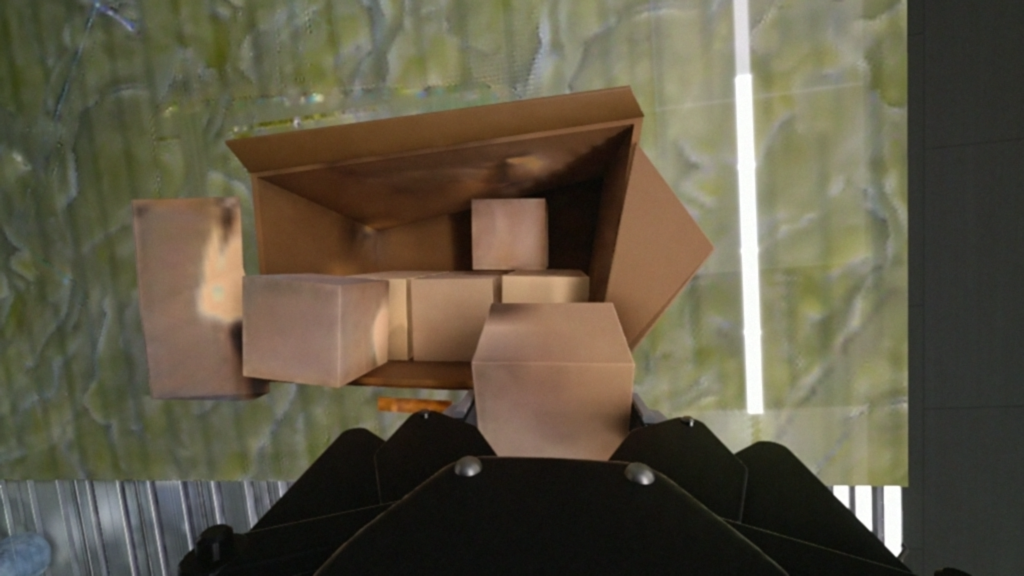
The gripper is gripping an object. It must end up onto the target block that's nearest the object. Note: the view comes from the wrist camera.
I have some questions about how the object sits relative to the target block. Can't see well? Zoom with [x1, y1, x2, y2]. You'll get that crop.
[440, 210, 700, 470]
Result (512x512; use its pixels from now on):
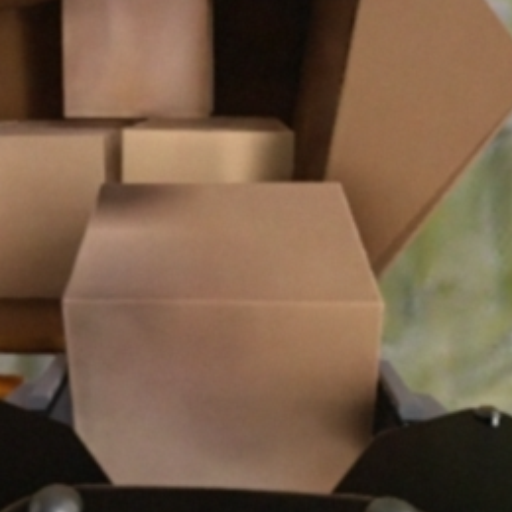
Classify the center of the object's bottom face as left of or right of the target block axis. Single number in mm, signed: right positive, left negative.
5.8
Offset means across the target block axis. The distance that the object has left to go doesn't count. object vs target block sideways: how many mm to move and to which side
5.8 mm, left
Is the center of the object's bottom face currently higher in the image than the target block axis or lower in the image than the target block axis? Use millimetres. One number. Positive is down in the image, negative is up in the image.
9.3
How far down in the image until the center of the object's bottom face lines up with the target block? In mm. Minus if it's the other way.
-9.3
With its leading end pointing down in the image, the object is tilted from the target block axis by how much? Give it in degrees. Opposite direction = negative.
-16.8
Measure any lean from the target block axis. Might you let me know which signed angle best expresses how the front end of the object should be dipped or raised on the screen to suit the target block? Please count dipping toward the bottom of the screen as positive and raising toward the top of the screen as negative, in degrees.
+16.8°
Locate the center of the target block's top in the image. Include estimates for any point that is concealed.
(205, 215)
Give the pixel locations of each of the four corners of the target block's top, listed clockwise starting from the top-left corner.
(122, 128), (292, 131), (287, 302), (121, 294)
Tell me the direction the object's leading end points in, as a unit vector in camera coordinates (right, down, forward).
[0.09, -0.38, 0.92]
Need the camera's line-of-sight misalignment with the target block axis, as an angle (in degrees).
10.1
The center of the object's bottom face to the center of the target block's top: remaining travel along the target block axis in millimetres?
Unclear when looking along the axis: roughly 30 to 56 mm. A look from the side would help.
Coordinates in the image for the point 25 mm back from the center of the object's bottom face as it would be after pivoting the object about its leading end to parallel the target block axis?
(217, 306)
